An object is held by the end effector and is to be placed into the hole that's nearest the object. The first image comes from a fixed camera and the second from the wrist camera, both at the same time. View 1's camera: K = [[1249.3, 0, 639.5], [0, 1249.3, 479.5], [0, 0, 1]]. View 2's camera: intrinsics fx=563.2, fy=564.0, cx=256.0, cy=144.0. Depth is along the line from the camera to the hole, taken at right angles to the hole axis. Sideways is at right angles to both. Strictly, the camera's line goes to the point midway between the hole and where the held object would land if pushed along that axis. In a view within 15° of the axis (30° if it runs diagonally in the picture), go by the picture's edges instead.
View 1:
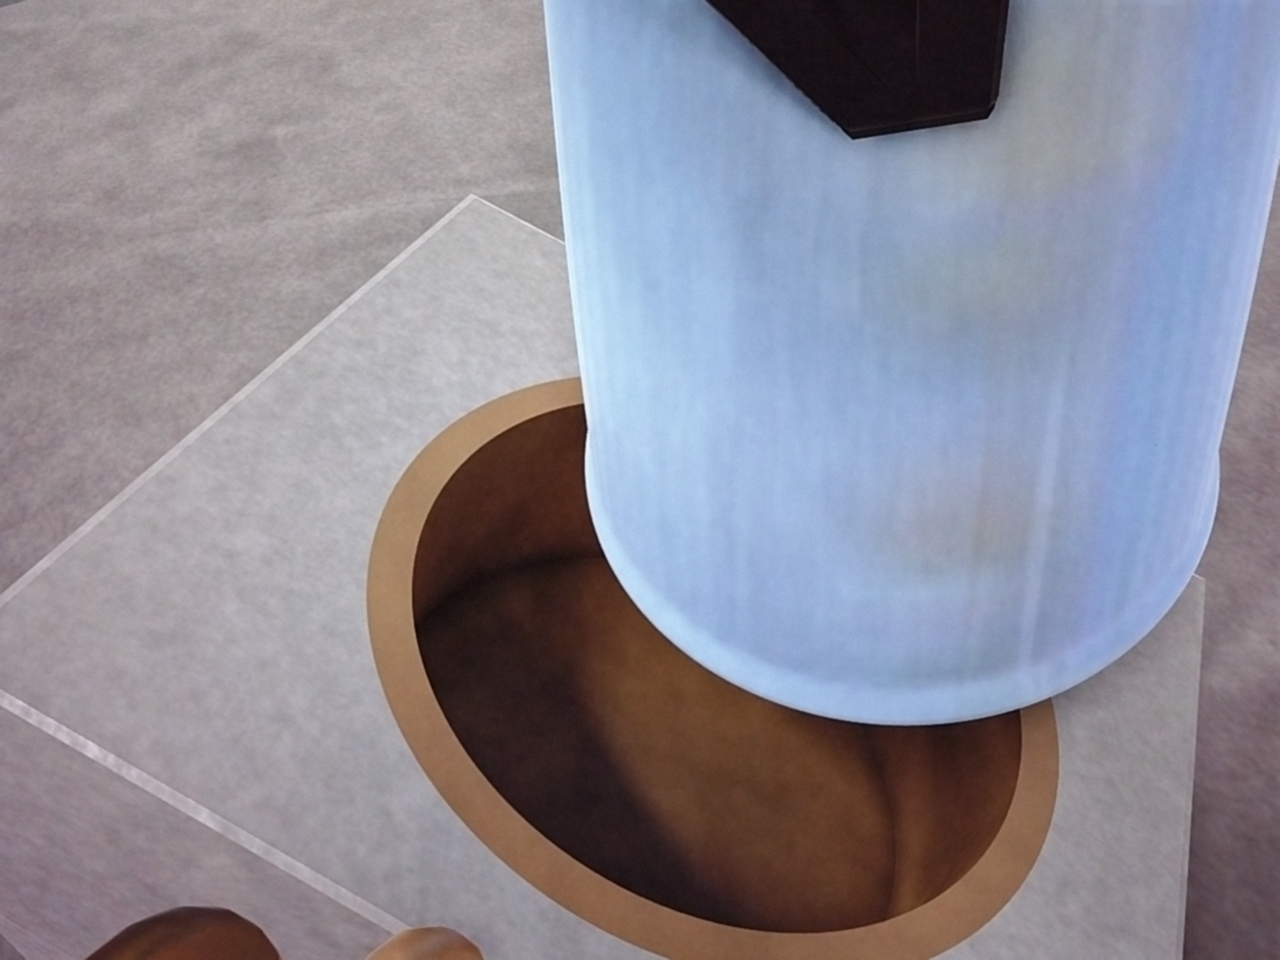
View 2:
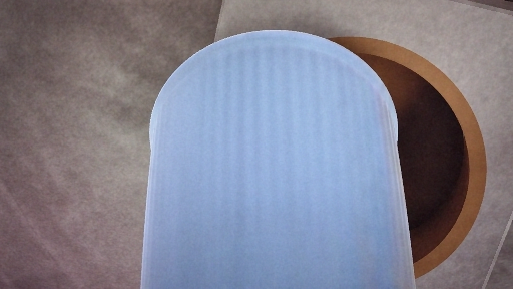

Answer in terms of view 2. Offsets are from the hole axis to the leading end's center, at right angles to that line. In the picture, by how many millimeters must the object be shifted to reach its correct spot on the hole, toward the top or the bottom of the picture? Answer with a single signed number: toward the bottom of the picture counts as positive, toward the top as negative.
+12.9 mm
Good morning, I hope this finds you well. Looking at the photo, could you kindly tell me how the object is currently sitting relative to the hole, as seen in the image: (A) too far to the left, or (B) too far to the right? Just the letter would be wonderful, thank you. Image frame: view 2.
A
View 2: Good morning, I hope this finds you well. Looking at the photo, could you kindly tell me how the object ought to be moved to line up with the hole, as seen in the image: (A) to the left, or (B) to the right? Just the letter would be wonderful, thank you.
B
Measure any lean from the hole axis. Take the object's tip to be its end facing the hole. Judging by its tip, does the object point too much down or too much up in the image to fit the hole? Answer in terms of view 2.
up
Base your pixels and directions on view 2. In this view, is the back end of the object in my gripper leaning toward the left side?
No
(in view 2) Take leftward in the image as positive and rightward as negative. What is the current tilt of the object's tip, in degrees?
15°
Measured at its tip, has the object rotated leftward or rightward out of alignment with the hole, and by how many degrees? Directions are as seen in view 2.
Leftward, 15°
